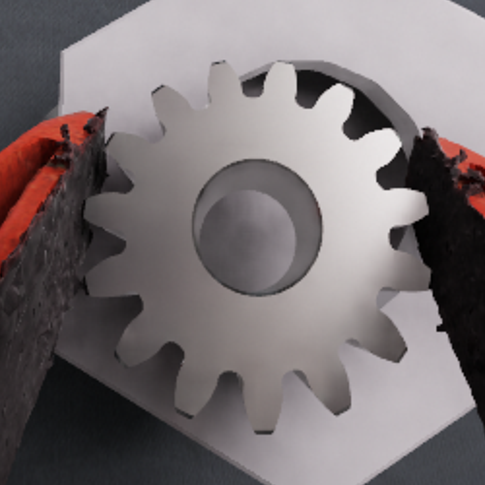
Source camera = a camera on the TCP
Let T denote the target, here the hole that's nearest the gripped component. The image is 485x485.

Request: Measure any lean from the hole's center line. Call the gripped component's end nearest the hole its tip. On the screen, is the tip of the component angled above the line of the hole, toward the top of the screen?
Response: No
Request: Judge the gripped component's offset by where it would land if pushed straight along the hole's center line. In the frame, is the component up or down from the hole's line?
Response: It's down from the line in the frame.
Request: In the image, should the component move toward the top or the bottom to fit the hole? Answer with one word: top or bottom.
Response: top
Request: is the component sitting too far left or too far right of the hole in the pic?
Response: too far left
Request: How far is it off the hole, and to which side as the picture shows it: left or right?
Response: 10.0 mm to the left
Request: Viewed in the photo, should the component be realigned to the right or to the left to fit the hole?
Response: Right
